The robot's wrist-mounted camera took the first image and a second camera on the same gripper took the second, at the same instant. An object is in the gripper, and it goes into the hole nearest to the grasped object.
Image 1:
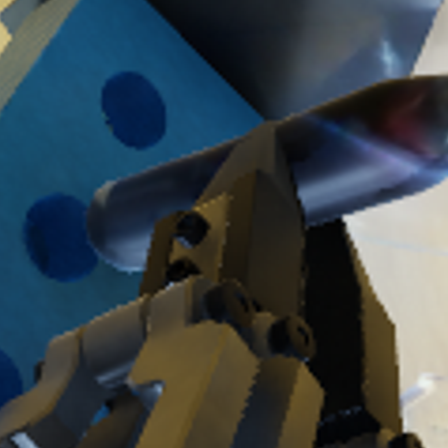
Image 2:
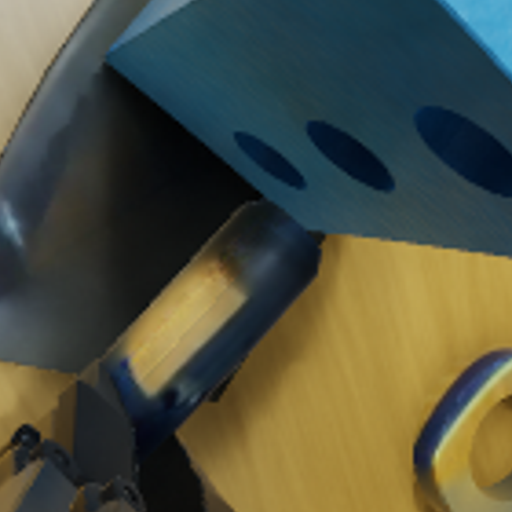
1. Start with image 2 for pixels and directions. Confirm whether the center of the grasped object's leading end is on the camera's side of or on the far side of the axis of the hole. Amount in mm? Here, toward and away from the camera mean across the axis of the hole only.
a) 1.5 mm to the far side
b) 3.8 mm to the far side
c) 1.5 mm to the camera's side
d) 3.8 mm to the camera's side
c

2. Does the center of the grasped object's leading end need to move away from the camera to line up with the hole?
yes

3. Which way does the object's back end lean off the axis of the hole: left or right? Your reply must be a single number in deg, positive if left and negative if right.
5.3

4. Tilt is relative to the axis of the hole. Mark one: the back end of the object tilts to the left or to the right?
left

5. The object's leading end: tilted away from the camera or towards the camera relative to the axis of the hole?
towards

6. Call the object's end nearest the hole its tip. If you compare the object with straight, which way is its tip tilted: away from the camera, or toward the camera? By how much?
Toward the camera, 2.7 degrees

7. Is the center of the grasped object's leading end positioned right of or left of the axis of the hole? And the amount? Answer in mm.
left, 0.8 mm

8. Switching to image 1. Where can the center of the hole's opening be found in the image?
[63, 237]

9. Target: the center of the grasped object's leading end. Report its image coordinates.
[111, 230]

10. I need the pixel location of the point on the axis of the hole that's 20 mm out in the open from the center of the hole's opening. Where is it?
[111, 222]

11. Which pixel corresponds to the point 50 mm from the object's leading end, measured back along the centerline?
[285, 176]

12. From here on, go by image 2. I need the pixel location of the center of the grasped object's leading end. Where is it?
[292, 226]

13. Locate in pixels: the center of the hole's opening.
[349, 156]

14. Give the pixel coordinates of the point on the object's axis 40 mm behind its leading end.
[157, 373]

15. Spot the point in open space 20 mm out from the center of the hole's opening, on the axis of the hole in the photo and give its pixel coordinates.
[293, 231]

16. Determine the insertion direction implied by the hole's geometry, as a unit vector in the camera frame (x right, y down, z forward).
[0.61, -0.79, -0.02]

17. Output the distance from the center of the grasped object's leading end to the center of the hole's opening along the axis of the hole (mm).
19.5 mm

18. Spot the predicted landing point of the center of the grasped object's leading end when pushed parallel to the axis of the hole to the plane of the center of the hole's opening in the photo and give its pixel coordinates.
[348, 152]

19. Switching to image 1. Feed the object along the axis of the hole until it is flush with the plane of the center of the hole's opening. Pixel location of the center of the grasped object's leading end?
[65, 244]

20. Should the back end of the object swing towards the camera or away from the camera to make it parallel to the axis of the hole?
towards

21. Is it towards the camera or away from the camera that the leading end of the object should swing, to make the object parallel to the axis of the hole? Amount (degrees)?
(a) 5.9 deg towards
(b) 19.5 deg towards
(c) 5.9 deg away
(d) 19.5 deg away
c
